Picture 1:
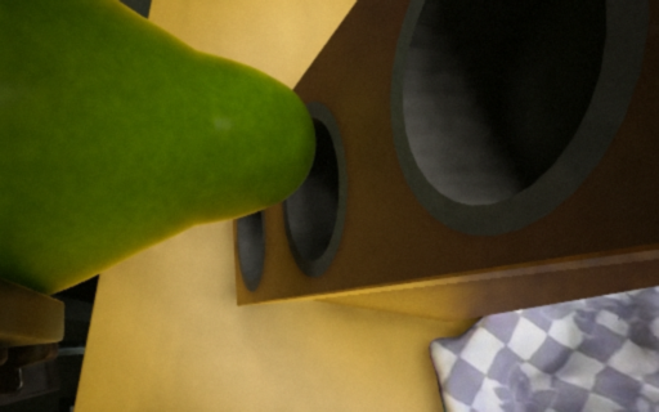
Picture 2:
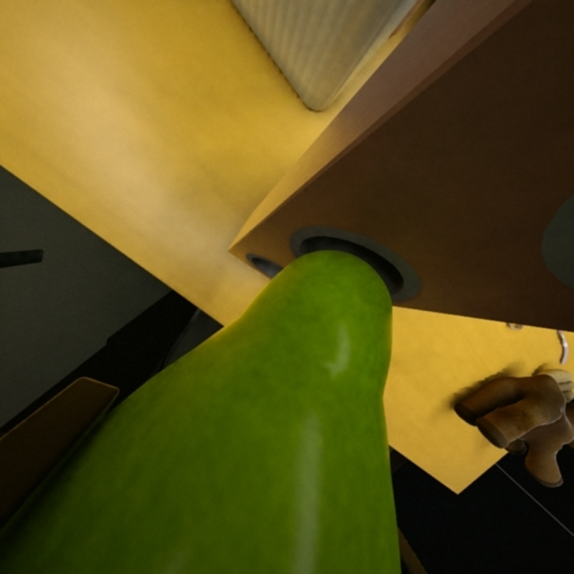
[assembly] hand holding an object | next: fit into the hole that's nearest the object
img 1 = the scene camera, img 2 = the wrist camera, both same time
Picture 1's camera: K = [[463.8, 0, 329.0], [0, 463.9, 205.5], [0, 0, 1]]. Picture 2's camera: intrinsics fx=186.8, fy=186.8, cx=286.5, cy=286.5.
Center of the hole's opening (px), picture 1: (309, 189)
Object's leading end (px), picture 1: (308, 145)
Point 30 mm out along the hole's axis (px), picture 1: (189, 188)
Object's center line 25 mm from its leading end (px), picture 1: (202, 140)
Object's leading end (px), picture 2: (348, 262)
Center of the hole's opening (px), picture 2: (345, 270)
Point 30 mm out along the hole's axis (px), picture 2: (307, 347)
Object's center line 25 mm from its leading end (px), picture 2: (309, 343)
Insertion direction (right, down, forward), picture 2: [0.48, -0.86, 0.19]
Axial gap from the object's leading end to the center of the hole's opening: 3.3 mm
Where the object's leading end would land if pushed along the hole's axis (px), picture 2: (353, 252)
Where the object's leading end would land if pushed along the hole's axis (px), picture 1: (321, 146)
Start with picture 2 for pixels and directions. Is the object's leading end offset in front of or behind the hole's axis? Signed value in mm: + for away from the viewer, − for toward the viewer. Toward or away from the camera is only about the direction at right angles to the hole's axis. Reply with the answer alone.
-13.4
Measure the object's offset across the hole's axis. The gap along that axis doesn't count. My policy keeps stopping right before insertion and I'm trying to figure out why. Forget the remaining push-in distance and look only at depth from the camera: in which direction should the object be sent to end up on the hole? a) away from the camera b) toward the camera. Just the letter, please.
a
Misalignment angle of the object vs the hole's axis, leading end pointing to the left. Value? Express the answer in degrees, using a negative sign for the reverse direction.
0
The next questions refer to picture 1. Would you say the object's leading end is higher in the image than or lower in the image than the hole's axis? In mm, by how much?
Higher, 11.1 mm
